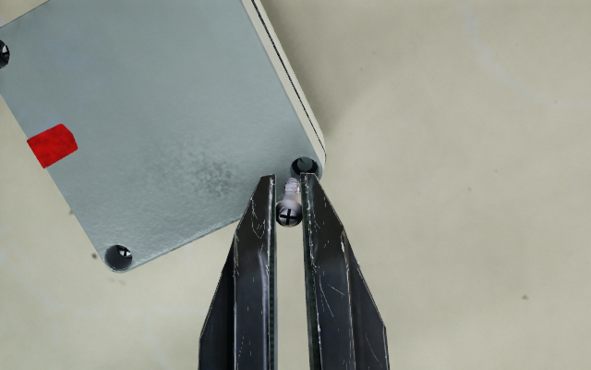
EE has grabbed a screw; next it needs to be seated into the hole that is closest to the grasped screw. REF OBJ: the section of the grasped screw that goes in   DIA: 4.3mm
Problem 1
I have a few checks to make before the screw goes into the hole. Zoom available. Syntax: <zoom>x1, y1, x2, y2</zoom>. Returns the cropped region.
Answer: <zoom>240, 130, 340, 230</zoom>
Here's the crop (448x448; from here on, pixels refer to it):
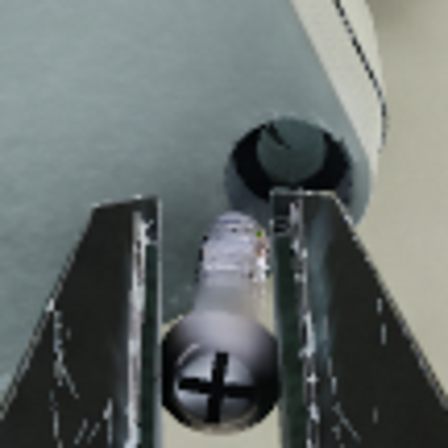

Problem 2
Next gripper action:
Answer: Swing the screw's rear end 5 deg up in the image, pivoting on its leading end. Shift the screw 3.2 mm right and 3.2 mm up in the image. Then push it straight in.

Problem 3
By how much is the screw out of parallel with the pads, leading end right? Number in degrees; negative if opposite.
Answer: 4
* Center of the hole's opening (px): [287, 183]
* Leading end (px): [235, 239]
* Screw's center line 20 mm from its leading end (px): [220, 360]
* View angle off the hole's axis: 14 deg
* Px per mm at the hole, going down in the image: 15.1

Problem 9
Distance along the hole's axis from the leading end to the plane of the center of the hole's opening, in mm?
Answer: Can't tell exactly from nearly end-on: probably 0 to 5 mm. A side view would help.
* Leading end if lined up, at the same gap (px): [286, 191]
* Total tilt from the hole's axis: 5 deg
